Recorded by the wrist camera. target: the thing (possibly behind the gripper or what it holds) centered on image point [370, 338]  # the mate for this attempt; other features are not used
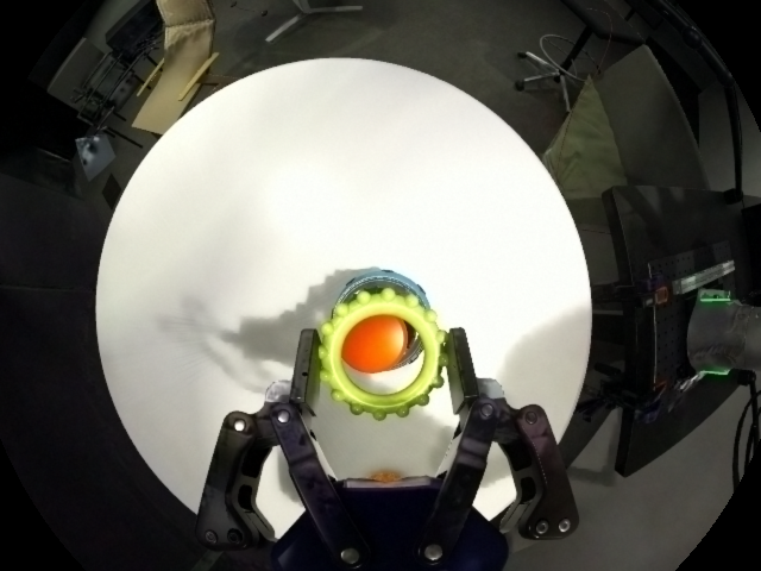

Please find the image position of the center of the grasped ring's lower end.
(382, 353)

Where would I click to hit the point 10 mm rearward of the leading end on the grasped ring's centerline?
(383, 357)

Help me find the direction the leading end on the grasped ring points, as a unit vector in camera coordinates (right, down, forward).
[-0.03, 0.06, 1.00]

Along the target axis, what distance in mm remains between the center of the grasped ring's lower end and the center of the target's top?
Can't tell exactly from nearly end-on: probably 1 to 18 mm. A look from the side would help.

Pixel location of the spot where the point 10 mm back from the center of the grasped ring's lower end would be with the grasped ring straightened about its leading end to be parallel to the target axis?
(381, 357)

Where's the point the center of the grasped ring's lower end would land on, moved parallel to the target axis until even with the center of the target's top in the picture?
(383, 352)

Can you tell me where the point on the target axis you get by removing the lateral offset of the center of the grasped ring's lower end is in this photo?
(369, 339)

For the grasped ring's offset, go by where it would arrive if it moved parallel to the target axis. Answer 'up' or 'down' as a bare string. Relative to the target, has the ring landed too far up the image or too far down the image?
down

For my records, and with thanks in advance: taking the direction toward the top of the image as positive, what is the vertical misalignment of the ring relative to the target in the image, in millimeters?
-7.3 mm
